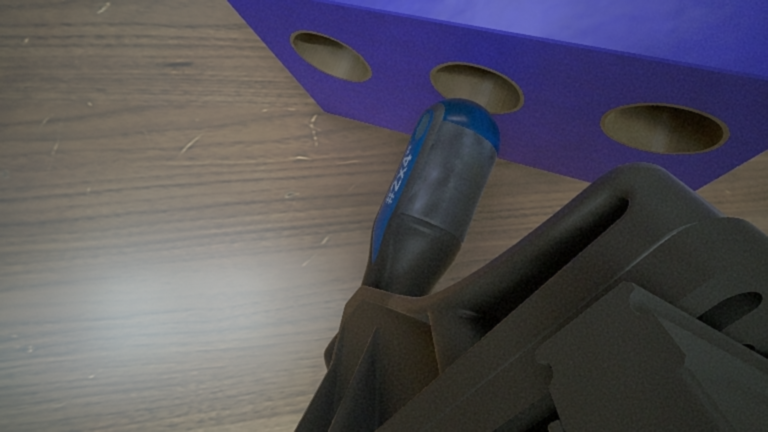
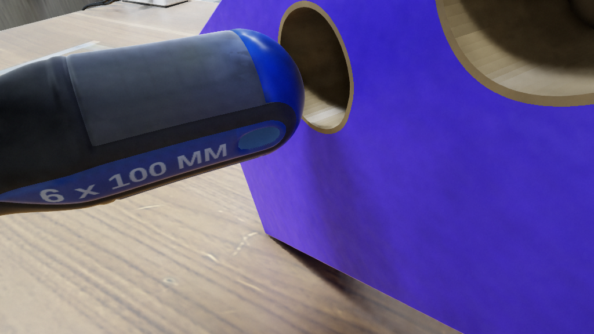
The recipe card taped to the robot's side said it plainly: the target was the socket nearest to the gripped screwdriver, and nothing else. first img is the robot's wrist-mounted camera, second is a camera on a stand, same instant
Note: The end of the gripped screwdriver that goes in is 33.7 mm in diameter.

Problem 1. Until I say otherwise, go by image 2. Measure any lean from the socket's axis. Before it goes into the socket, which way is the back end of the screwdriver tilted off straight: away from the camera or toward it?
The back end is tilted 2° away from the camera.

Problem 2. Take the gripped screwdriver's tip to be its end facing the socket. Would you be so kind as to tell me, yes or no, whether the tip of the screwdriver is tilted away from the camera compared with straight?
No

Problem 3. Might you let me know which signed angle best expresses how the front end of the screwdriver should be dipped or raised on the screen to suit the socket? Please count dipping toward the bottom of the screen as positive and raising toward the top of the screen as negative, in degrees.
-4°

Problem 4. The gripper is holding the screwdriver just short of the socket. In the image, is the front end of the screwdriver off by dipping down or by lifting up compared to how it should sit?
down

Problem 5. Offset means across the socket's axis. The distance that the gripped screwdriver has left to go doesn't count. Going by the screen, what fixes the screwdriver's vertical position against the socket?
Bring it higher

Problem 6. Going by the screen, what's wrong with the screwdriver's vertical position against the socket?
It's low

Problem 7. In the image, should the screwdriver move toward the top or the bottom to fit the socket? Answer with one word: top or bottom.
top
